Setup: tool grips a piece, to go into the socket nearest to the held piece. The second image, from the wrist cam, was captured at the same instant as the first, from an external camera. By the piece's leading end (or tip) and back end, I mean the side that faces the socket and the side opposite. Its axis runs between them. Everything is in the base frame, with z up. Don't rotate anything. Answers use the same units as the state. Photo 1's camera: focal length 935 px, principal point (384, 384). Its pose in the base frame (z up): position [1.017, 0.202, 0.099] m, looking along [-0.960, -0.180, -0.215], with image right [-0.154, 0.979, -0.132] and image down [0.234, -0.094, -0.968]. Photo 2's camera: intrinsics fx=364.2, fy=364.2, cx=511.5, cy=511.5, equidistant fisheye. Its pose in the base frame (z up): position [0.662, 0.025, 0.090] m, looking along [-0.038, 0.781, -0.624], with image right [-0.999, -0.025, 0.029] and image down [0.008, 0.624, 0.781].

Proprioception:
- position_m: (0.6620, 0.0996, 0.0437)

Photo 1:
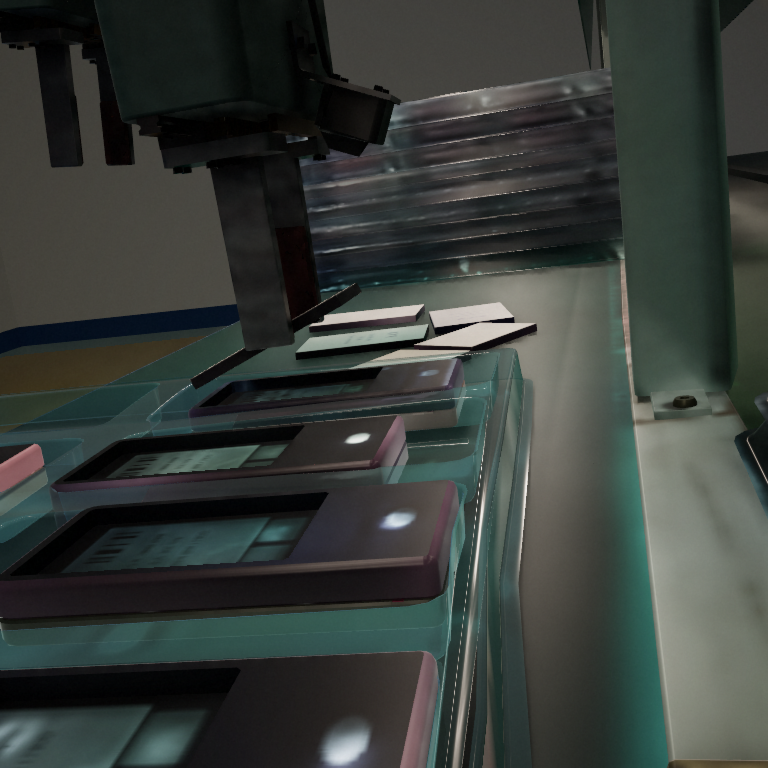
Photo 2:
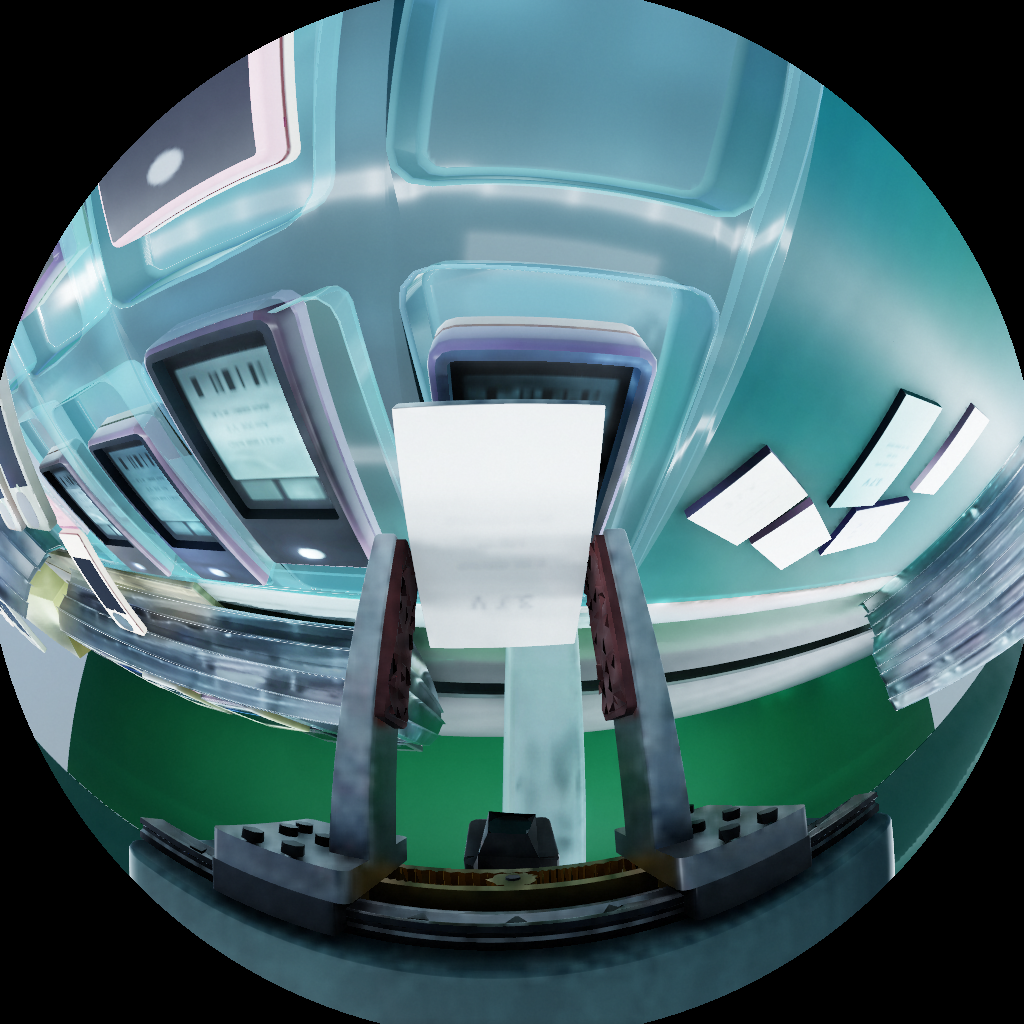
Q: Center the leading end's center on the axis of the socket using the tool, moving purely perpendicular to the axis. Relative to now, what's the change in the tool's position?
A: (-0.0102, -0.0008, 0.0000)
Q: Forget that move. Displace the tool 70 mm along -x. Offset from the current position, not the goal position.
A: (-0.0700, 0.0000, 0.0000)
